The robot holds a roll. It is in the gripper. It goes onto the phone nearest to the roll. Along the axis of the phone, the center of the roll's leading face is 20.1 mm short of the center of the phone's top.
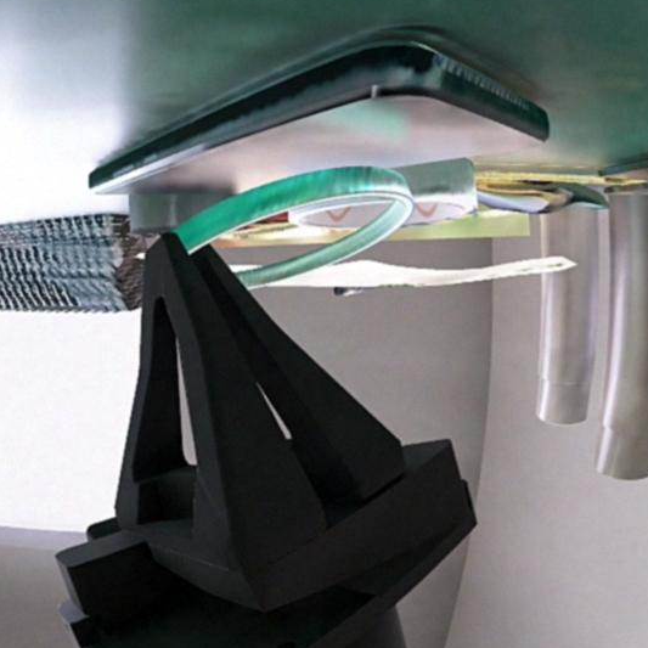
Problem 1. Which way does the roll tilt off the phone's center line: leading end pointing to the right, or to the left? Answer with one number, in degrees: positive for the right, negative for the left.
-14.3
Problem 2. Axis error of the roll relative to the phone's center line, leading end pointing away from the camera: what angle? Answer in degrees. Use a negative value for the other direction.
16.6
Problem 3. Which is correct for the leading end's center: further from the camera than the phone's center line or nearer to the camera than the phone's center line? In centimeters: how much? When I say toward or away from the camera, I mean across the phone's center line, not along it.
Can't tell exactly from this view: probably between 0.70 cm nearer and 0.50 cm further. I'd look again from closer, or from another side.
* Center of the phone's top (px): x=274, y=168
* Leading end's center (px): x=282, y=231
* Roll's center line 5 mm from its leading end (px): x=287, y=246
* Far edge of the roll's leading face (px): x=290, y=260
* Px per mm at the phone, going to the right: 3.2
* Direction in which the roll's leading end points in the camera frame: [-0.26, -0.93, 0.26]
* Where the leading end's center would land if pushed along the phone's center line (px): x=278, y=168
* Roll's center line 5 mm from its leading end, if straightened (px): x=283, y=247
